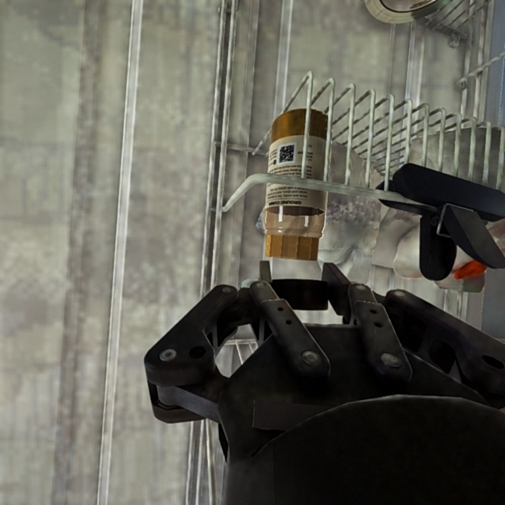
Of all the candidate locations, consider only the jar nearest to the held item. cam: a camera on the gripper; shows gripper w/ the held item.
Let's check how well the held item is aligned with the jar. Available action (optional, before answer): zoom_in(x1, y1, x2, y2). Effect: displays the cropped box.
zoom_in(230, 230, 350, 350)
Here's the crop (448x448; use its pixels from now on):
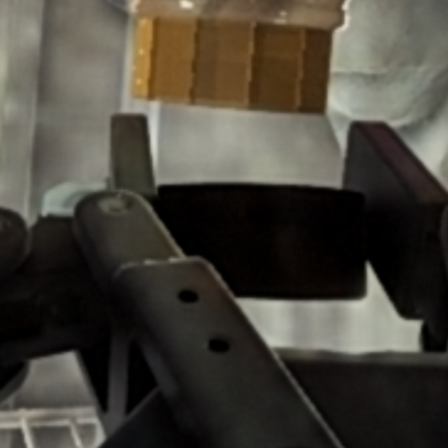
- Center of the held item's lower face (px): (247, 193)
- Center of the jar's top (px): (228, 105)
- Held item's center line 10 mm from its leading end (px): (247, 244)
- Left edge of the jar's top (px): (132, 96)
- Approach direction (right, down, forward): [0.08, -1.00, -0.03]
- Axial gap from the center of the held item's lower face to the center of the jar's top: 17.3 mm
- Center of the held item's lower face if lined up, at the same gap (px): (221, 191)
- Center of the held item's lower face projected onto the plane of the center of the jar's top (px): (254, 107)
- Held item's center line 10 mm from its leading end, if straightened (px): (243, 243)

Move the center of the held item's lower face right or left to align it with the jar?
Left

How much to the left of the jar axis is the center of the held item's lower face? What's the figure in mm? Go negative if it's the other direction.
-5.3

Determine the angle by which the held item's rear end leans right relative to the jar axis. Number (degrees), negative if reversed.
5

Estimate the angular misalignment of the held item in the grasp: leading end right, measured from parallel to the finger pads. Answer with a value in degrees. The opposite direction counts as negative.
1

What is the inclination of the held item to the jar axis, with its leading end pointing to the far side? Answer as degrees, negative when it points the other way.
13

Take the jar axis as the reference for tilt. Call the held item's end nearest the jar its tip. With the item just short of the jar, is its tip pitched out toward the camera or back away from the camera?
Back away from the camera
